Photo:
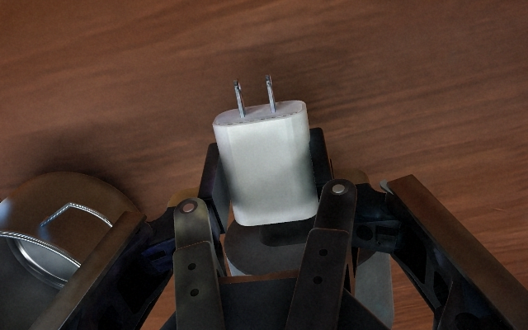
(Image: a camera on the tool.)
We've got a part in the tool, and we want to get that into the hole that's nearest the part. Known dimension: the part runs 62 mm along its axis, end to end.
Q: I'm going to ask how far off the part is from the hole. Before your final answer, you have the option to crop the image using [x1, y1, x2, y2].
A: [120, 30, 420, 330]
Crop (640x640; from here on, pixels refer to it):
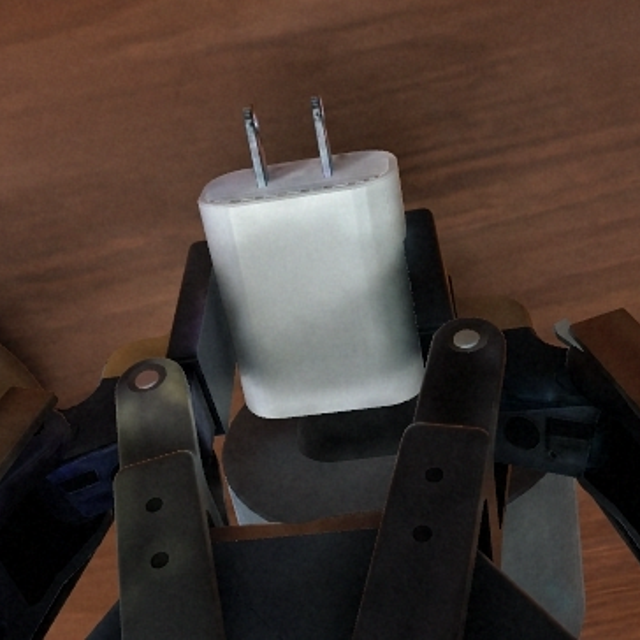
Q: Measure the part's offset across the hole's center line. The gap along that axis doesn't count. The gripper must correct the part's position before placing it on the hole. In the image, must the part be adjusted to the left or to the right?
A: To the right
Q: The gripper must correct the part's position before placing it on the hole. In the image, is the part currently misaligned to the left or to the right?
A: To the left
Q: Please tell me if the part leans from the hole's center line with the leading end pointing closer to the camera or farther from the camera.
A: Closer
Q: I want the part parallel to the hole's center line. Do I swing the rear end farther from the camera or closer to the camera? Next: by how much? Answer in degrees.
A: 1.6° closer
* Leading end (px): (336, 384)
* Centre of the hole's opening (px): (390, 418)
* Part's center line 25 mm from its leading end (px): (316, 278)
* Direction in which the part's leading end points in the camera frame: [0.18, 0.90, 0.40]
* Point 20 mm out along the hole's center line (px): (375, 339)
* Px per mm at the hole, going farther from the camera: 2.6
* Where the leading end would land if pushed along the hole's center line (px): (346, 428)
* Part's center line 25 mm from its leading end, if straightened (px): (314, 280)
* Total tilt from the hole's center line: 1.9°
